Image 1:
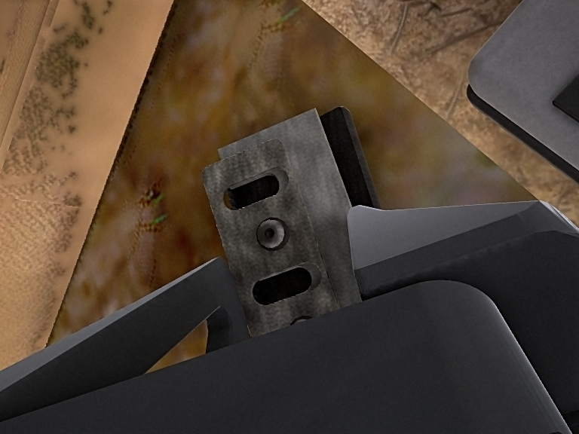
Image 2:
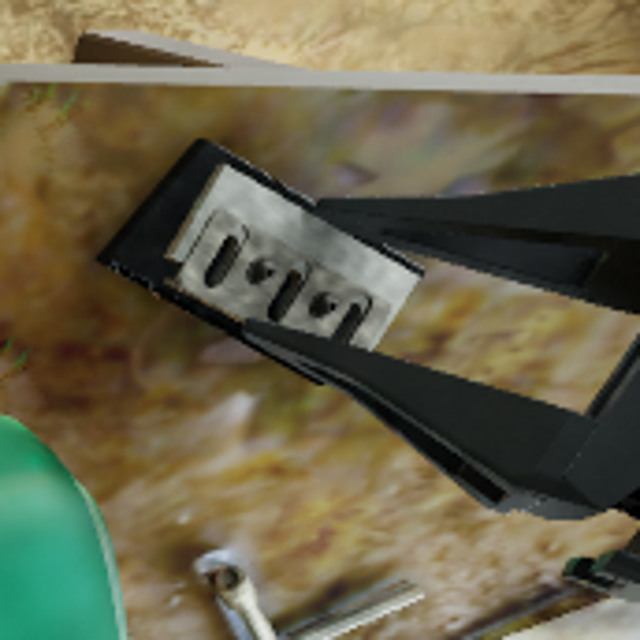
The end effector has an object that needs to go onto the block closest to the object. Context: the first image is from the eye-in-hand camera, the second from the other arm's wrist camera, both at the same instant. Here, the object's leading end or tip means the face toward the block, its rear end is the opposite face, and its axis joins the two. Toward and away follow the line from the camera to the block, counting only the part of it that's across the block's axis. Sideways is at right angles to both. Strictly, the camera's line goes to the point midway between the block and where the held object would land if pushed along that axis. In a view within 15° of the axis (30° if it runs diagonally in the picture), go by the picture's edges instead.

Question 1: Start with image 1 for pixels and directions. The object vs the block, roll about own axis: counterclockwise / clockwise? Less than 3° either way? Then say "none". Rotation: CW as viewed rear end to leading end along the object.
none

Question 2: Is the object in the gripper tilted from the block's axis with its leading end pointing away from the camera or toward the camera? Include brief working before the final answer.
If it were straight, the object would be seen about 29° from end-on
It's seen about 12° from end-on
Its rear end leans 29 - 12 = 17° toward the camera, so its leading end points away from the camera
Final answer: Away

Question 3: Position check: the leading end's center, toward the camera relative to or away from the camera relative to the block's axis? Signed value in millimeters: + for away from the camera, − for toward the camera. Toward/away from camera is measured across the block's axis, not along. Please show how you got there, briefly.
Image 1: leading end at (305, 278), block at (319, 278)
Image 2: leading end at (284, 275), block at (264, 267)
Let g be the gap along the axis, d the offset away from image 1's camera, and s the offset downward in image 1
s ≈ -0.2 mm
In image 1 it looks 3.5 mm out along the axis: 0.46 g + 0.89 d = 3.5
In image 2 it looks 5.3 mm out along the axis: 0.63 g - 0.25 d + 0.73 s = 5.3
Solving: g = 8.5 mm, d = -0.4 mm
Final answer: -0.4
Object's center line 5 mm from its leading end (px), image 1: (301, 278)
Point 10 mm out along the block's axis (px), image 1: (301, 279)
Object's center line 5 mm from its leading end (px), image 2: (299, 277)
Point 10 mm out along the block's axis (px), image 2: (286, 279)
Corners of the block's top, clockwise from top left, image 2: (206, 140), (431, 267), (317, 382), (101, 268)
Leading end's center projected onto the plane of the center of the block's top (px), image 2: (266, 266)
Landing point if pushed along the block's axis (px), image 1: (320, 277)
